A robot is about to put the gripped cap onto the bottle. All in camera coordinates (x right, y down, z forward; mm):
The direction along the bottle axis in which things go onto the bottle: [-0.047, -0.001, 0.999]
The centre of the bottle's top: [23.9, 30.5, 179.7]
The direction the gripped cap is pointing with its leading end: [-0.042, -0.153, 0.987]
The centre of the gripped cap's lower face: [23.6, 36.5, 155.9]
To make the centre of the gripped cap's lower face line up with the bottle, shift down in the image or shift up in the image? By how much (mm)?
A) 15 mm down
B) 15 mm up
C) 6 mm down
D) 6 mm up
D

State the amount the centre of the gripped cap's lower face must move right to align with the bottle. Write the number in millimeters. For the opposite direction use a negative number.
1

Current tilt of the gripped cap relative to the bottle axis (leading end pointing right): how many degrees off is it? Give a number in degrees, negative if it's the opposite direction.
0

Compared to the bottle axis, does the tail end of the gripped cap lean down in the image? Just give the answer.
yes
